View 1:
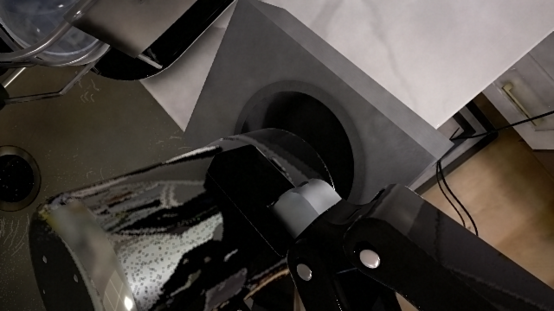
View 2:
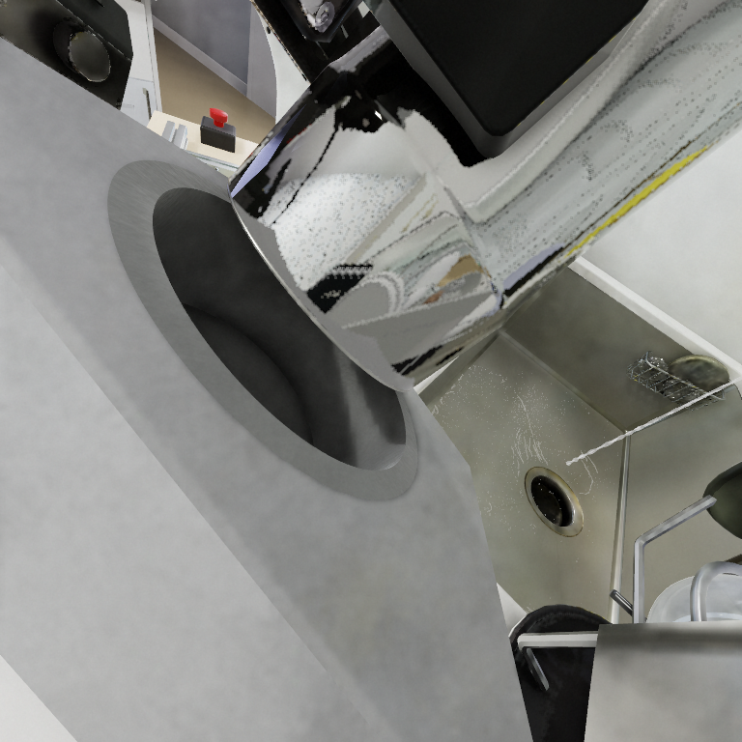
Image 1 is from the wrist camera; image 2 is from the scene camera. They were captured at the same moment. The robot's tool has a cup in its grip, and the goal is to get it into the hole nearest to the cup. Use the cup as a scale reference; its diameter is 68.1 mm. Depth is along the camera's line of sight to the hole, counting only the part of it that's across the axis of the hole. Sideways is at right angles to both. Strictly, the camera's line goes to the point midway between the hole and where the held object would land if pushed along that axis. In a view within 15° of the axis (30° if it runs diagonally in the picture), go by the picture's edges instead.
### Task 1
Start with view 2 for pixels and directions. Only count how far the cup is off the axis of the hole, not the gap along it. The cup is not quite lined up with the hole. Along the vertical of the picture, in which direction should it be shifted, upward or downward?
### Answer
Downward

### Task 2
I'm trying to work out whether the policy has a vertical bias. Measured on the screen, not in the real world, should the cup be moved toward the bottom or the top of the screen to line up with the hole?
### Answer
Bottom

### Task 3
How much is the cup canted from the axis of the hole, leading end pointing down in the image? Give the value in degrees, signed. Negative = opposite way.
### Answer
1

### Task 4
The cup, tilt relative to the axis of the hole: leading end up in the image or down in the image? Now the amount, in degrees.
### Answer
1 deg down

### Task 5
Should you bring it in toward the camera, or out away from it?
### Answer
In toward the camera

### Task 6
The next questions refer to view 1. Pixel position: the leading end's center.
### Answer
[277, 192]

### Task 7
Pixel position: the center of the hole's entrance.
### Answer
[288, 161]

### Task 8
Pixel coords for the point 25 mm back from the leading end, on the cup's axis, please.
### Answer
[244, 208]

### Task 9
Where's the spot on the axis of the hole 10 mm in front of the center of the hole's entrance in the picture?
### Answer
[277, 165]

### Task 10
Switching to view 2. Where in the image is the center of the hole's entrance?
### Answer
[317, 327]

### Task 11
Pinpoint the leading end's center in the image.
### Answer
[337, 289]

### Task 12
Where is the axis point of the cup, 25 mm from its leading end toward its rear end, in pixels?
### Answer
[410, 226]

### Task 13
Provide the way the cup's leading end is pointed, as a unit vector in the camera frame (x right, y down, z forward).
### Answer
[-0.77, 0.57, 0.28]

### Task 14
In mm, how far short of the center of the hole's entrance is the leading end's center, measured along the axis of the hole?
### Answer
5.8 mm

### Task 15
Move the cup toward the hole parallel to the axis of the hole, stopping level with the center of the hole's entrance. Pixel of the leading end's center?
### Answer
[321, 302]

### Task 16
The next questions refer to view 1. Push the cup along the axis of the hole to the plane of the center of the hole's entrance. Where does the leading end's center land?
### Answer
[283, 189]

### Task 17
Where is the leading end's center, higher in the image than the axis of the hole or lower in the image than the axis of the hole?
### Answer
Lower

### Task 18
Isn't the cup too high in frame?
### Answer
No
